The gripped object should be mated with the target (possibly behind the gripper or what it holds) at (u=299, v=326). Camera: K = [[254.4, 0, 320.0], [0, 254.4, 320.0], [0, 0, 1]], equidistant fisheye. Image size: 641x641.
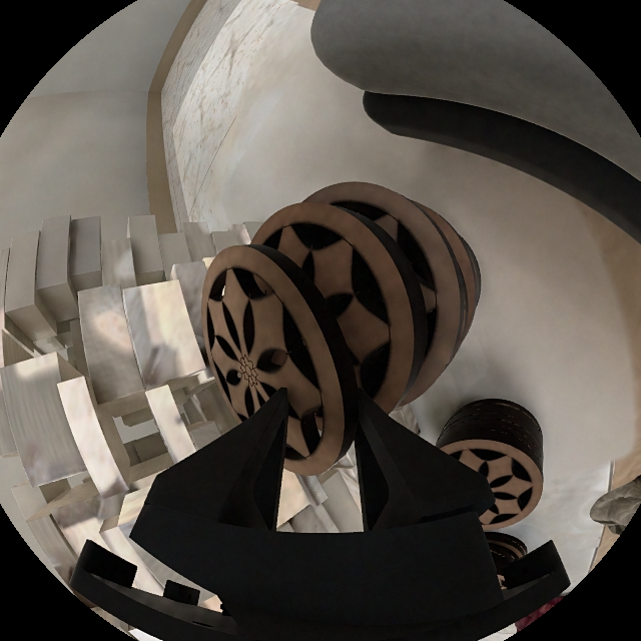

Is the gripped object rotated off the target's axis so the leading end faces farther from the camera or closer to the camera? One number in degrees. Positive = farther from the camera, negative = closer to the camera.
-1
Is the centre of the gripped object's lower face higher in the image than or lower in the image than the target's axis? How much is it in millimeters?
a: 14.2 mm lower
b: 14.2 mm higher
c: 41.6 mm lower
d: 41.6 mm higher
a
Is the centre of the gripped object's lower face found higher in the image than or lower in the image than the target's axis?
Lower
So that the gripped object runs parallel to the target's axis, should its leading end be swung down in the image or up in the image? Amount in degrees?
1 degree down
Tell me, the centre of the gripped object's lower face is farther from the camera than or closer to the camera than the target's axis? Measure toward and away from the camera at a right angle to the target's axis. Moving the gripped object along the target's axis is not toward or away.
Farther
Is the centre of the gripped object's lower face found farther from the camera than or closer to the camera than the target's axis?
Farther
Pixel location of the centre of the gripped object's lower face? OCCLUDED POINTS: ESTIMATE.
x=262, y=365
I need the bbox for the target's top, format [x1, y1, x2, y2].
[239, 202, 411, 434]
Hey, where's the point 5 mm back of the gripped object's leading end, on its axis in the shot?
x=255, y=368
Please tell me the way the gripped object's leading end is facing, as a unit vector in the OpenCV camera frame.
[0.69, -0.23, 0.69]
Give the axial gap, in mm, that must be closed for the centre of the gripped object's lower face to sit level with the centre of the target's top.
19.3 mm
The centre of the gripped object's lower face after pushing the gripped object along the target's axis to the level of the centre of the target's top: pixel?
x=287, y=355
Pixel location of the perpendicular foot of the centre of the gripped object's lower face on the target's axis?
x=271, y=334
